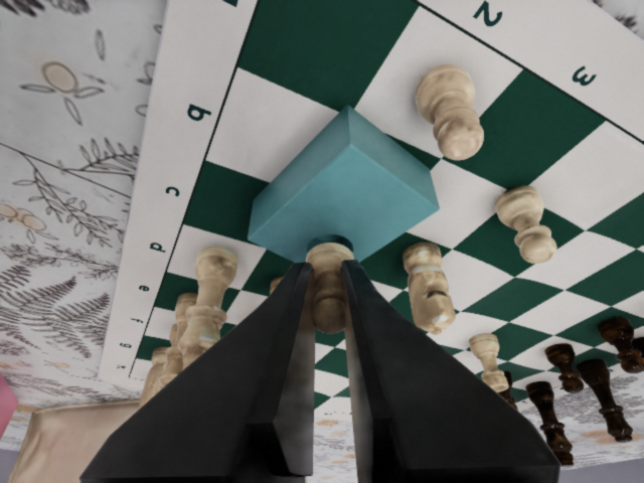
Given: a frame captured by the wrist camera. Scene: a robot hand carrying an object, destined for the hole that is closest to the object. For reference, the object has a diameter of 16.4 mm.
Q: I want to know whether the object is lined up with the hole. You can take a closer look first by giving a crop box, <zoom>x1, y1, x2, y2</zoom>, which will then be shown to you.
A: <zoom>170, 160, 410, 400</zoom>
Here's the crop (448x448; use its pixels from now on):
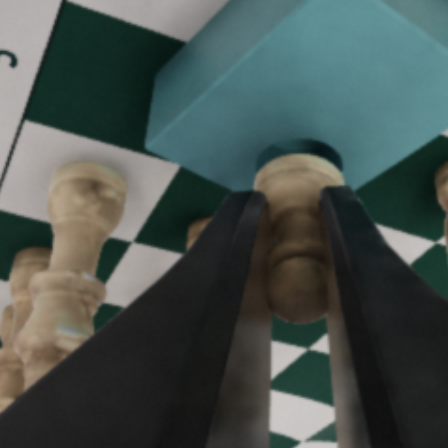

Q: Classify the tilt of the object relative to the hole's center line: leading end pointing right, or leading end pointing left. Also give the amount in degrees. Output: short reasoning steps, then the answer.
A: Leading end at (299, 186)
20 mm back along its center line: (300, 272)
If it were straight, that would be at (301, 283)
The difference has a component of 0.4 px left
At about 6.16 px/mm, that's 0.4 / 6.16 = 0.1 mm
Its rear end leans asin(0.1 / 20) = 0° that way
=> 0°

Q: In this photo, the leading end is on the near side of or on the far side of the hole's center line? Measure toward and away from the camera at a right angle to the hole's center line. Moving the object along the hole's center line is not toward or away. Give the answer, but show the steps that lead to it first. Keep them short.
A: Leading end at (299, 186), hole at (299, 167)
Gap along the axis ≈ 9.7 mm
Pushed straight in, it lands at (298, 145)
Its miss has a component of 21.4 px to the near side
Scale that way ≈ 3.3 px/mm
Offset = 21.4 / 3.3 = 6.5 mm
=> Near side

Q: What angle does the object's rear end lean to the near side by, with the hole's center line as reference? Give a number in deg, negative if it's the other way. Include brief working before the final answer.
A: If it were straight, the object would be seen about 53° from end-on
It's seen about 44° from end-on
Its rear end leans 53 - 44 = 9° to the near side, so its leading end points to the far side
=> +9

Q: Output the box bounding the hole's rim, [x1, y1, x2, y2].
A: [255, 138, 343, 193]

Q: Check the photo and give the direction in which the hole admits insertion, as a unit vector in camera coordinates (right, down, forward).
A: [0.00, -0.77, 0.64]

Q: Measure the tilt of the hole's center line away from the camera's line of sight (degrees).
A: 51

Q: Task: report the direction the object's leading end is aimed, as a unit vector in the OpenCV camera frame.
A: [0.01, -0.66, 0.75]
